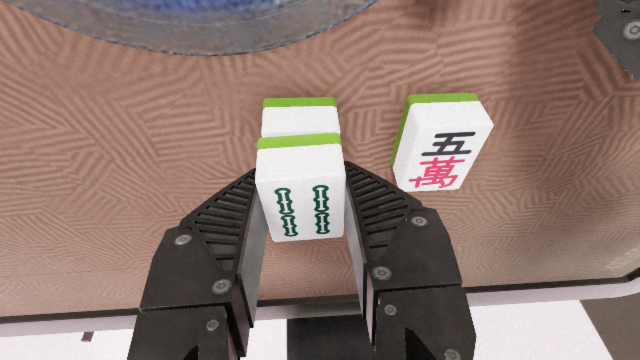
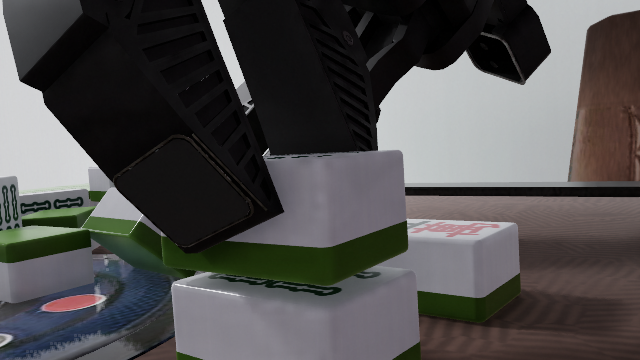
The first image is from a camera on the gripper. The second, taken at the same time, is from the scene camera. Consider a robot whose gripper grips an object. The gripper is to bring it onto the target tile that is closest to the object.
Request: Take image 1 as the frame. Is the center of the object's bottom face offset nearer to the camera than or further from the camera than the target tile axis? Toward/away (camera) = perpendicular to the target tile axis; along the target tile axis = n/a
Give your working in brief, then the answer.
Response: Image 1: leading end at [302, 170], target tile at [301, 168]
Image 2: leading end at [286, 259], target tile at [291, 275]
Let g be the gap along the axis, d the offset away from image 1's camera, and s the offset to the right in image 1
s ≈ 0.5 mm
In image 1 it looks 1.4 mm out along the axis: 0.75 g + 0.67 d = 1.4
In image 2 it looks 3.7 mm out along the axis: 0.97 g - 0.15 d + 0.17 s = 3.7
Solving: g = 3.5 mm, d = -1.8 mm
Answer: Nearer

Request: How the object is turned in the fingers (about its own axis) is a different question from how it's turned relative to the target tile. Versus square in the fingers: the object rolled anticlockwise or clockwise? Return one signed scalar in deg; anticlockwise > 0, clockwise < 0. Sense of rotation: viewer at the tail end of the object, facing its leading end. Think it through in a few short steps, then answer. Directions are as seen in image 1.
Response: Across its leading end, its midline runs from [266, 173] to [339, 168]
Square in the fingers, that would run from [266, 173] to [339, 168]
So it's rolled about 0°
Answer: 0

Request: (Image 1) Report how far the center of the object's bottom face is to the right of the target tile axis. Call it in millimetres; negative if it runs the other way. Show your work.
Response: Leading end at [302, 170], target tile at [301, 168]
Gap along the axis ≈ 3.5 mm
Pushed straight on, it lands at [302, 165]
Its miss has a component of 0.9 px to the right
Scale that way ≈ 2.0 px/mm
Offset = 0.9 / 2.0 = 0.4 mm
Answer: 0.4

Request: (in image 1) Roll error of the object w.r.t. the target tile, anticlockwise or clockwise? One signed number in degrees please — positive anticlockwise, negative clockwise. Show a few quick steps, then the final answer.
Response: Across its leading end, its midline runs from [266, 173] to [339, 168]
Matched to the target tile, that would run from [266, 171] to [339, 169]
So it's rolled about 4° anticlockwise
Answer: 4

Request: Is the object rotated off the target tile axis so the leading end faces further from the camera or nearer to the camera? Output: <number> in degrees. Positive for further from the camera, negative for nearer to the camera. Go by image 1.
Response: 0
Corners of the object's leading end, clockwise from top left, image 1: [257, 136], [339, 130], [338, 197], [273, 202]
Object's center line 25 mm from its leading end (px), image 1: [304, 213]
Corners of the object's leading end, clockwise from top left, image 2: [159, 268], [257, 240], [412, 251], [330, 289]
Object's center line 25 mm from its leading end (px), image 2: [279, 156]
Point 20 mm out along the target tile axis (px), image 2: [285, 192]
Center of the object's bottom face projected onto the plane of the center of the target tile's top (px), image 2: [287, 274]

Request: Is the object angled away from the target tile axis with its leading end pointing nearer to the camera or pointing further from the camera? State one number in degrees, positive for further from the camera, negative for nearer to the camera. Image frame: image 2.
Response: 0

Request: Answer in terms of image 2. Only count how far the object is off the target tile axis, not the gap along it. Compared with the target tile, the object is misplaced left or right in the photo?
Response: Left

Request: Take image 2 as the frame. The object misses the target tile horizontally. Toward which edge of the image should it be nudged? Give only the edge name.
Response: right

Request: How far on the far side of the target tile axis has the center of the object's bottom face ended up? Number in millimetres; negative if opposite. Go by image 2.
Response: 1.5

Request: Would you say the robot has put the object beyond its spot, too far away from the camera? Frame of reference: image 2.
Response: Yes
